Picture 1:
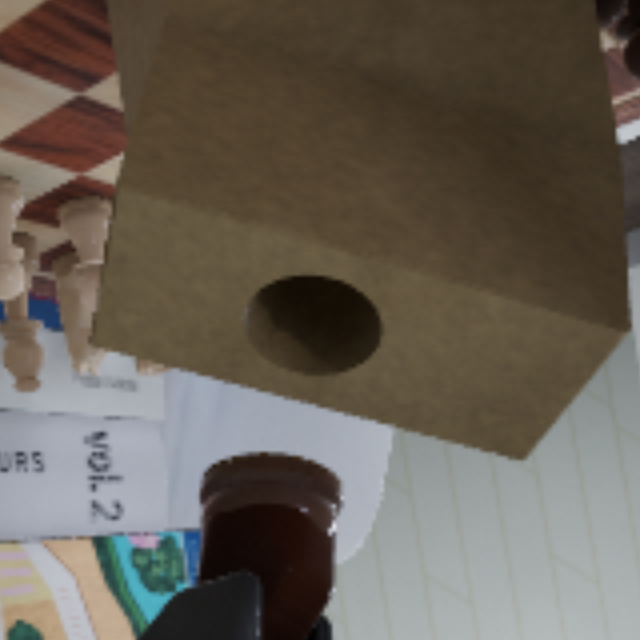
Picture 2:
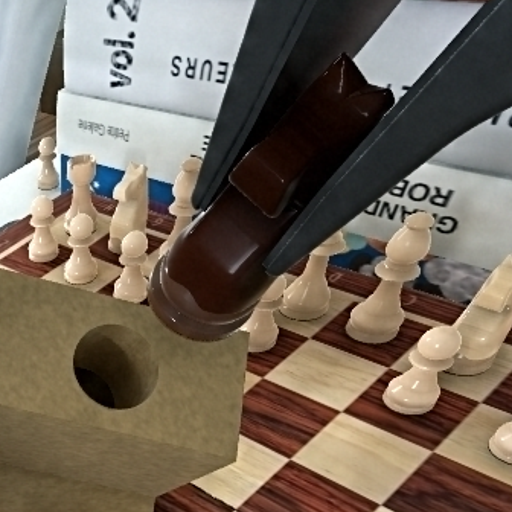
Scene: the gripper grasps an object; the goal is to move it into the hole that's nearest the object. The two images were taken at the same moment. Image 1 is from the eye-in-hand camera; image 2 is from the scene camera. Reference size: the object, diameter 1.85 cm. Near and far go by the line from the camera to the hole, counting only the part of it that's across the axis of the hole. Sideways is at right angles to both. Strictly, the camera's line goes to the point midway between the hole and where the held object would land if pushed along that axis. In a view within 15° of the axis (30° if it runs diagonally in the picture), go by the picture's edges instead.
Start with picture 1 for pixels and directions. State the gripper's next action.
Tilt the object's tail end 5 degrees to the left and 7 degrees toward the viewer, pivoting on its leading end. Shift the object 2.2 mm to the right. Then slide it straight in.

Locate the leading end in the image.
(271, 487)

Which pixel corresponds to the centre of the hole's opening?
(312, 327)

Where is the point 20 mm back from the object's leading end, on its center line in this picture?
(262, 632)

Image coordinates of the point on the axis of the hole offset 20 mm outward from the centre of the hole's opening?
(296, 438)

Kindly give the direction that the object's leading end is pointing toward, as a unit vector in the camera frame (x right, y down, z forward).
[0.07, -0.92, 0.40]

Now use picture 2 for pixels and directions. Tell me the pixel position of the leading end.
(197, 297)

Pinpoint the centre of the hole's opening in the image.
(116, 366)

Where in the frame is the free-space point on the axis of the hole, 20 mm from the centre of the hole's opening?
(161, 320)

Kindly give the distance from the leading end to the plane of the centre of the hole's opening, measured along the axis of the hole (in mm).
28.4 mm

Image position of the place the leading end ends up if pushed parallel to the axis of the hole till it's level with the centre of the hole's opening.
(125, 366)

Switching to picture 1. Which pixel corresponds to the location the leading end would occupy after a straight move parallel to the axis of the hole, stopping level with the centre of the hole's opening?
(296, 326)

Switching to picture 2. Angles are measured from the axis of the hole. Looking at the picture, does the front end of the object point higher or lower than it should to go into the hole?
lower

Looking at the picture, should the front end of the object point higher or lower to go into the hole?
higher

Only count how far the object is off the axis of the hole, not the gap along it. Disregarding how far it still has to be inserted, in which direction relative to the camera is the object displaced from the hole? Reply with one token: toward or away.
away
